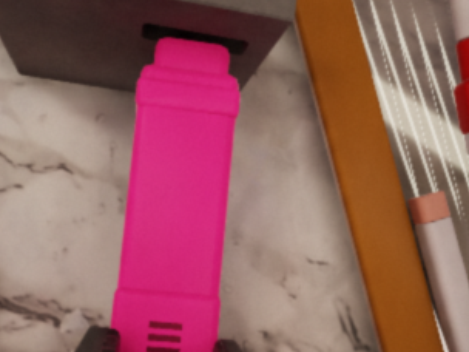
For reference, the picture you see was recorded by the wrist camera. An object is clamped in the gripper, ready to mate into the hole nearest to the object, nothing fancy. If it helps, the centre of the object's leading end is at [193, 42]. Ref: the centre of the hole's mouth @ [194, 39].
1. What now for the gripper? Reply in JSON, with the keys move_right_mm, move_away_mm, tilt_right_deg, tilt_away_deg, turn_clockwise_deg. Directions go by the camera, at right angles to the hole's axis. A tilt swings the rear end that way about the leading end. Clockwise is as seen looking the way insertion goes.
{"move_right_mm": 0.2, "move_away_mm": -1.8, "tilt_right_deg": 0, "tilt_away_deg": 1, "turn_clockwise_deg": 4}
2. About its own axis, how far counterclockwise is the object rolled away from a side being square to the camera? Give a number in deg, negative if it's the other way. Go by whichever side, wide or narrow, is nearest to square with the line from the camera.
-1.2
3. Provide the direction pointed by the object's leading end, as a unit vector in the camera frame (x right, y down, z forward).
[0.09, -0.99, 0.10]
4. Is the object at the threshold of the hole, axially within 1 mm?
yes
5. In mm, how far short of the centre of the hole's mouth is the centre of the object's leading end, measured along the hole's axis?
0.1 mm
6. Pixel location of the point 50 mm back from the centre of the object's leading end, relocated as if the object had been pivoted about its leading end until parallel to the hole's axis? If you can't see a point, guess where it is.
[173, 231]
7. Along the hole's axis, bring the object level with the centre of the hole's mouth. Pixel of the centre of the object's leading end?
[193, 42]
